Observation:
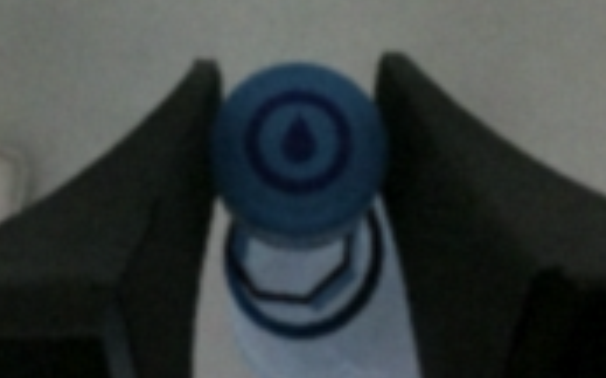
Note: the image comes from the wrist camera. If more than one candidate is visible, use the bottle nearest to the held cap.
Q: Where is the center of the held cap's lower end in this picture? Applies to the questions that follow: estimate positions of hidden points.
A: (297, 163)
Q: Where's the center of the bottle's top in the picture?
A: (288, 230)
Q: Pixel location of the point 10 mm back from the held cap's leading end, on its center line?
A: (298, 146)
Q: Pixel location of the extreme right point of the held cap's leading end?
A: (380, 162)
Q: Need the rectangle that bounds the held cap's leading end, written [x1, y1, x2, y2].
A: [214, 86, 379, 252]
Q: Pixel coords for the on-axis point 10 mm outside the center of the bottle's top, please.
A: (275, 215)
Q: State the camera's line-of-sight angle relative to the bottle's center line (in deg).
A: 19
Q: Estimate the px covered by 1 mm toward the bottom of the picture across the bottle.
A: 5.6
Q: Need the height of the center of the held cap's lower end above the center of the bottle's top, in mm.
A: 4.5
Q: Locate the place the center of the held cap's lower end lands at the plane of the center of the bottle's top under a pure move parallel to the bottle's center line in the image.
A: (302, 171)
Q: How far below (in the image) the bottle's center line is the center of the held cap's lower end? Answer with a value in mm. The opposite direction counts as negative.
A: -11.1
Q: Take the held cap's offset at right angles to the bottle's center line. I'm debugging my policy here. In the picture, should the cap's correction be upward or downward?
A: Downward
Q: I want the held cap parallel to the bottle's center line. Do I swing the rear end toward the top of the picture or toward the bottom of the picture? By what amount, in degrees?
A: 4 degrees up
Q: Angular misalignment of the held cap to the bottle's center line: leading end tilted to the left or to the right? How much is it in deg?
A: 13 degrees left
